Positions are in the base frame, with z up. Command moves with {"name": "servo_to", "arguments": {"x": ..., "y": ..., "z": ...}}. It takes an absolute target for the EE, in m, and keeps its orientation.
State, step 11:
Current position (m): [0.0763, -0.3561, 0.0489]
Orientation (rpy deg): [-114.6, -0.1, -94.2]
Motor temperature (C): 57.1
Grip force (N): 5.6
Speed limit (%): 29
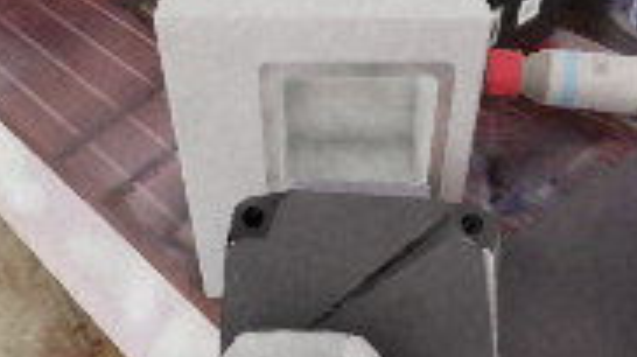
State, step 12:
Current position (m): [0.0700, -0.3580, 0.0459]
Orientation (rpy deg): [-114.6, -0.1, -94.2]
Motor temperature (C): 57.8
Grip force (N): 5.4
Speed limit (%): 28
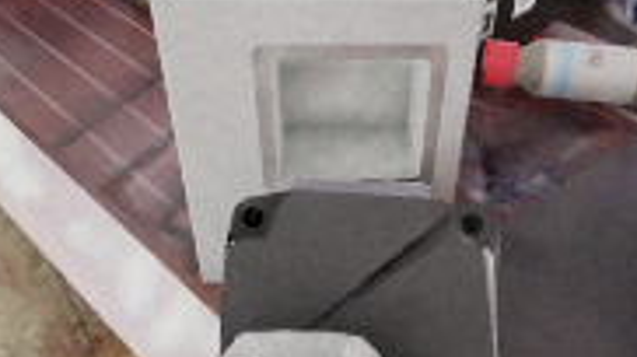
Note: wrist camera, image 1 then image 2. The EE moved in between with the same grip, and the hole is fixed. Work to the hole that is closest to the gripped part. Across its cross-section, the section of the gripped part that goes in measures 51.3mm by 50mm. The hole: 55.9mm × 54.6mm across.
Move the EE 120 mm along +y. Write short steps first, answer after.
Now at [0.0700, -0.3580, 0.0459]
Move by [0.0000, 0.1200, 0.0000]
x: 0.0700 + 0.0000 = 0.0700
y: -0.3580 + 0.1200 = -0.2380
z: 0.0459 + 0.0000 = 0.0459
Answer: {"name": "servo_to", "arguments": {"x": 0.0700, "y": -0.2380, "z": 0.0459}}

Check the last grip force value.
5.4 N
